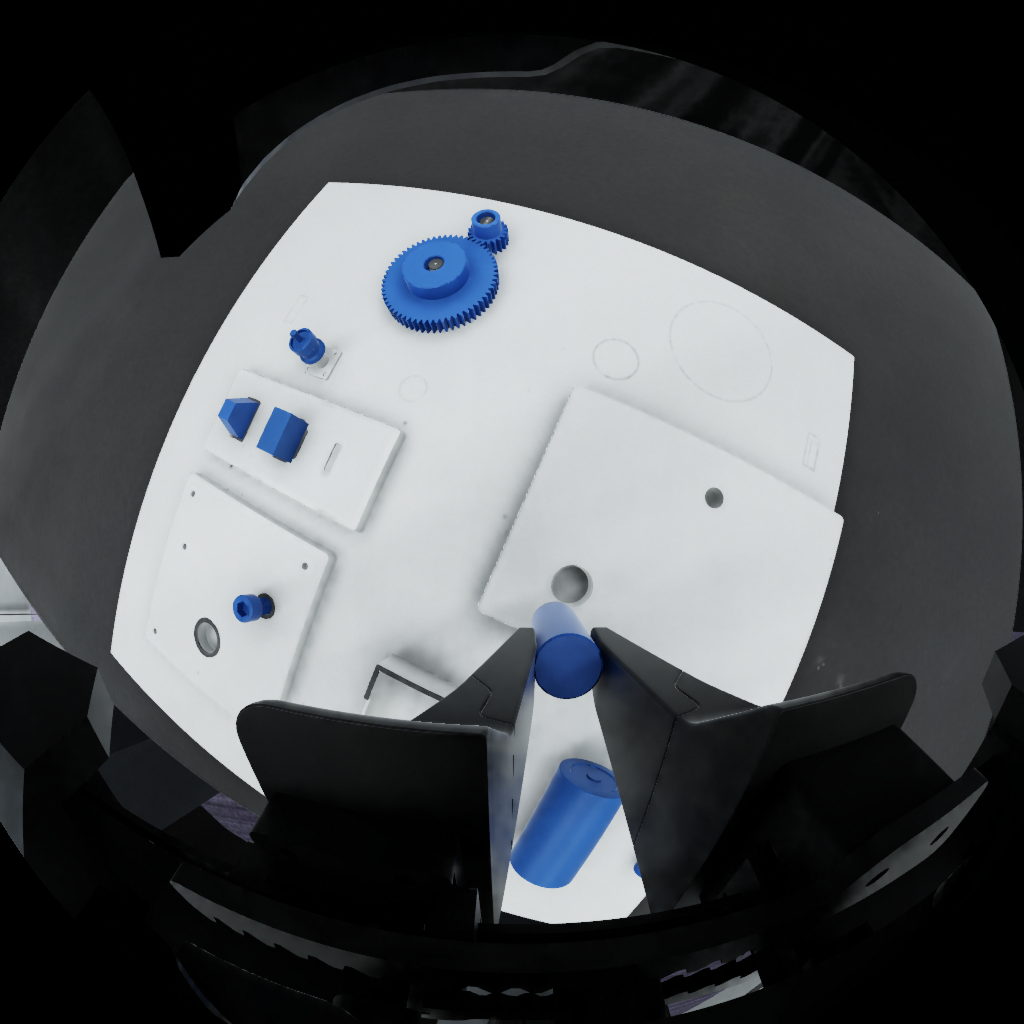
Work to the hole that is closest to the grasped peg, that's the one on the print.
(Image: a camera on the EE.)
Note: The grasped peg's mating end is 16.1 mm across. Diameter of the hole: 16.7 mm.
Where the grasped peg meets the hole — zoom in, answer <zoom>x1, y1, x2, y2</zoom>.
<zoom>470, 530, 620, 680</zoom>
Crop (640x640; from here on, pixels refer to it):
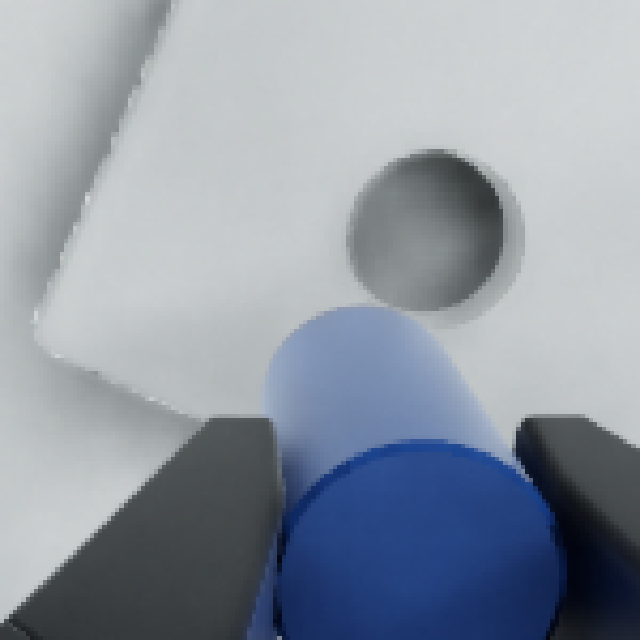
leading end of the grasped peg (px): (359, 401)
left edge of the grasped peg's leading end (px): (260, 402)
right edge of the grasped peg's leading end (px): (458, 399)
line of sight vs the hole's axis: 6.3°
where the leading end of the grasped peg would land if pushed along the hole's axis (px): (347, 361)
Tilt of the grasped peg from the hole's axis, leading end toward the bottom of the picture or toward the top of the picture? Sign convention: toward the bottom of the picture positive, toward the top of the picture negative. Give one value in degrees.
-2.7
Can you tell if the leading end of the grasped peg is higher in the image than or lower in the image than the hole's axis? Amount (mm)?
11.5 mm lower
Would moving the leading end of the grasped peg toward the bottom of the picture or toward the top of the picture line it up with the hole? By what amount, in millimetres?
11.5 mm up
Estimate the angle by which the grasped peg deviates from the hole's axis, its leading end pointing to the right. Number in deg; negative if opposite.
-1.6
